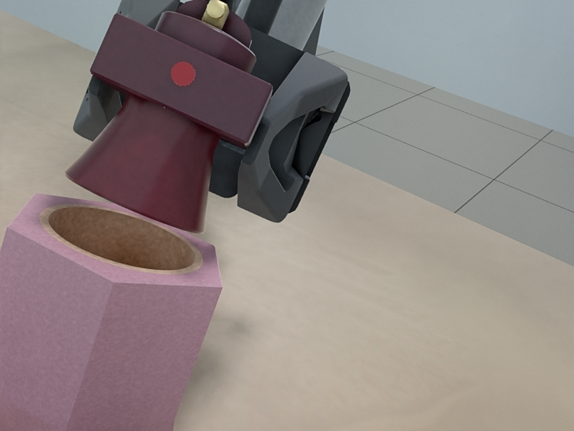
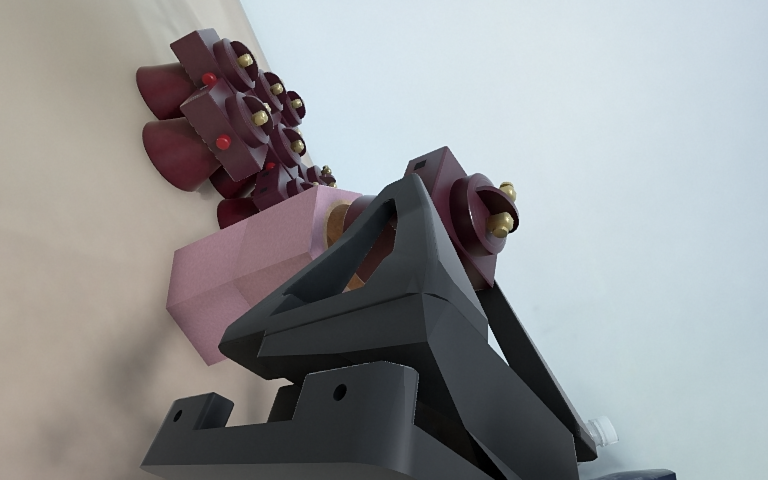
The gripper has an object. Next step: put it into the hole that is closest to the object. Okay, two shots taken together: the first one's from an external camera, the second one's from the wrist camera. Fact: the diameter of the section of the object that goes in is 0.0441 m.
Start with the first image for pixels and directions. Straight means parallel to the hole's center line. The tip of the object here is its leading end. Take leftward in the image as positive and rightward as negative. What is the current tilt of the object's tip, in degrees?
6.0°
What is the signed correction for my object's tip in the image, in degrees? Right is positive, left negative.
6.0°
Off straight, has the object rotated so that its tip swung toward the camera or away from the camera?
Toward the camera
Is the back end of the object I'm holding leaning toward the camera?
No.
